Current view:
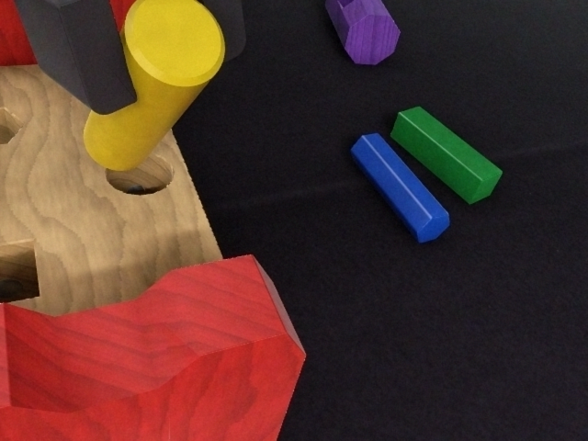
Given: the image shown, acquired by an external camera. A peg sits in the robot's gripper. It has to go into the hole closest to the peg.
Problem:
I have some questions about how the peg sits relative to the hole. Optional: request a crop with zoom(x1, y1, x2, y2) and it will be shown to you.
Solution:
zoom(0, 0, 290, 290)
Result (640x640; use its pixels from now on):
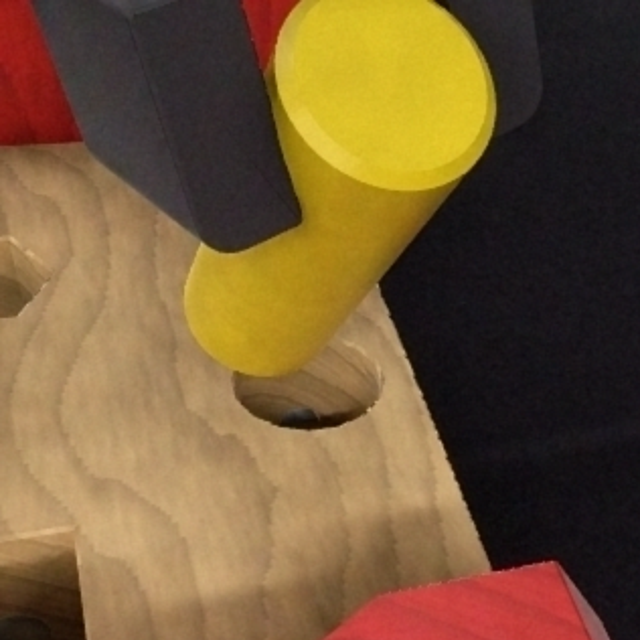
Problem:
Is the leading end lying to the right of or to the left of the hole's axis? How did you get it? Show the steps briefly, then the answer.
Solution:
Leading end at (259, 308), hole at (308, 379)
Gap along the axis ≈ 10.2 mm
Pushed straight in, it lands at (264, 380)
Its miss has a component of 44.1 px to the left
Scale that way ≈ 9.1 px/mm
Offset = 44.1 / 9.1 = 4.8 mm
Answer: Left
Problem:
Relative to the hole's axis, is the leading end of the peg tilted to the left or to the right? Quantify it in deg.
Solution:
11 deg left
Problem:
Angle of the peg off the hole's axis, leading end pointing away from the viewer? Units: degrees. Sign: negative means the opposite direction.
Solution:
+35
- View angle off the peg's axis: 20 deg
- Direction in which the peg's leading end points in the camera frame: [-0.45, 0.17, 0.88]
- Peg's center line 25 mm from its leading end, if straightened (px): (244, 95)
